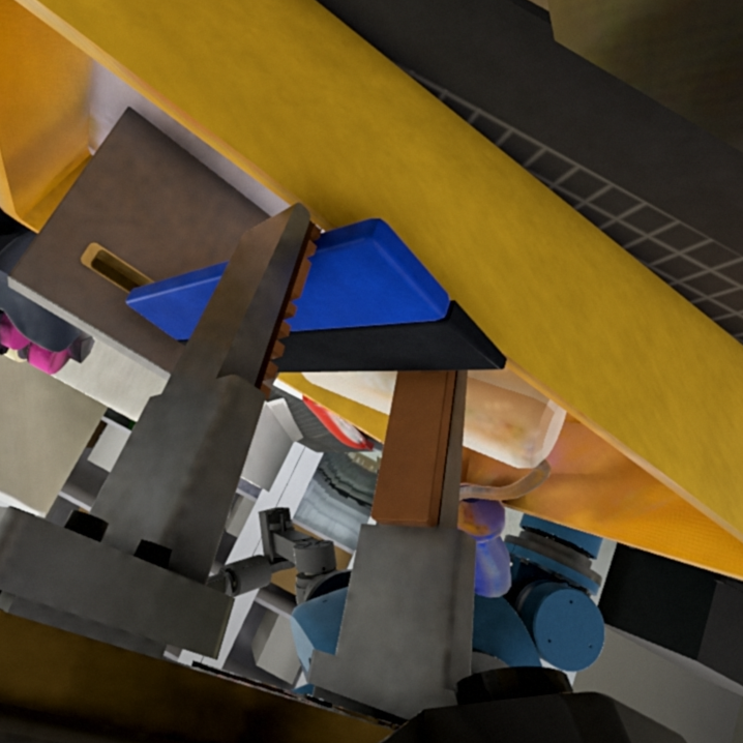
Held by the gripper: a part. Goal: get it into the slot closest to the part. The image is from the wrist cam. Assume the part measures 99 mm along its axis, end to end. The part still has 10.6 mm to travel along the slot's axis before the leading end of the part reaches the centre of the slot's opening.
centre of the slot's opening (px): [157, 297]
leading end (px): [183, 336]
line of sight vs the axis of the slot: 15.3°
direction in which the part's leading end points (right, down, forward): [-0.62, 0.04, 0.78]
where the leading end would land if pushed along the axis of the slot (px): [174, 338]

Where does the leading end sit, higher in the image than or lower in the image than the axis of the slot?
lower

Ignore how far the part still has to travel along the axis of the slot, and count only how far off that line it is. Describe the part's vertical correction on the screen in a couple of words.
Move it up

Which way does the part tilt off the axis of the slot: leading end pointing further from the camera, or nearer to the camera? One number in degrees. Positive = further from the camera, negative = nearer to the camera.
-13.7

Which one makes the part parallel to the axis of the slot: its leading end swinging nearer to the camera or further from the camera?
further

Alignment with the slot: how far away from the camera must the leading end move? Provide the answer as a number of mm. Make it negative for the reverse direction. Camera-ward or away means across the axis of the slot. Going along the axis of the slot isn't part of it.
-1.6

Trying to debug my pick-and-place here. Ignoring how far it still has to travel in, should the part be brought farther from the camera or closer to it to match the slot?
Closer
